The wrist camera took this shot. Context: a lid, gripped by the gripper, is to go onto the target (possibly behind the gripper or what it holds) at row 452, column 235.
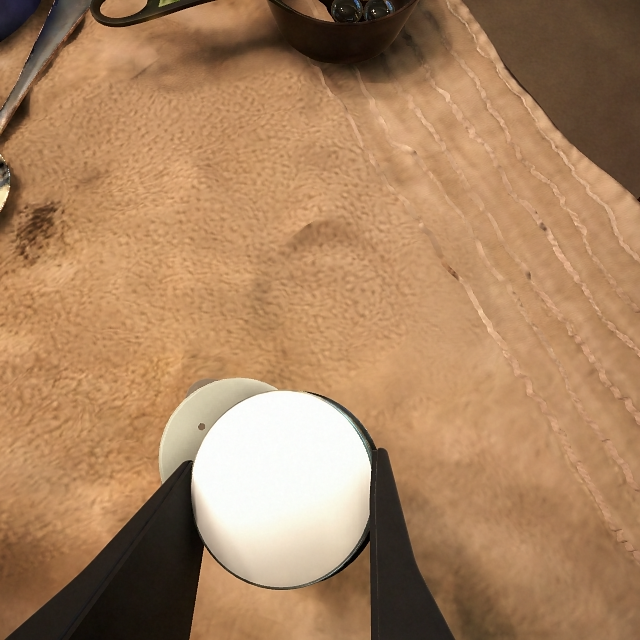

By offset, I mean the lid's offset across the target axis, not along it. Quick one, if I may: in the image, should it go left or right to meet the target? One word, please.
left
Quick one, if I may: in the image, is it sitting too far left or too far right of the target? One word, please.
right
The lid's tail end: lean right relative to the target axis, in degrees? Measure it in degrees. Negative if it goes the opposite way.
-13
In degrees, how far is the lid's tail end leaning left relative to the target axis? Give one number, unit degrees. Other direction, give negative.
13
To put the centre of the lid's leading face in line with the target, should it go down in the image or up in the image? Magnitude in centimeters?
Up, 0.8 cm
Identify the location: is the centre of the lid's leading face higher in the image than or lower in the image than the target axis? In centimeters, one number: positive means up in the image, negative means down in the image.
-0.8
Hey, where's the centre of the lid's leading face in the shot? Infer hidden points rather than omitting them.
(290, 484)
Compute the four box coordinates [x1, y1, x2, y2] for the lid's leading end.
[201, 391, 383, 586]
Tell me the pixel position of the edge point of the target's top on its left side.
(157, 452)
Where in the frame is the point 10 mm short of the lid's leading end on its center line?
(279, 485)
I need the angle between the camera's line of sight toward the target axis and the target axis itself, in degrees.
6°
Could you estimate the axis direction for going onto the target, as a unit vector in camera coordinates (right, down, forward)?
[-0.06, 0.29, 0.96]
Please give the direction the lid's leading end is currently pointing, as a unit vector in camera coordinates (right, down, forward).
[0.18, 0.26, 0.95]
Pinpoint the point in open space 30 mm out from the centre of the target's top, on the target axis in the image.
(222, 443)
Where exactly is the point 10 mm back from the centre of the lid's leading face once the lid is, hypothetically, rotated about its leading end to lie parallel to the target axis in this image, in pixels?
(290, 483)
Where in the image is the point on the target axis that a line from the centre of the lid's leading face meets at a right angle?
(232, 450)
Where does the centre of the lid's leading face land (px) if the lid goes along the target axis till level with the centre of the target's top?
(290, 484)
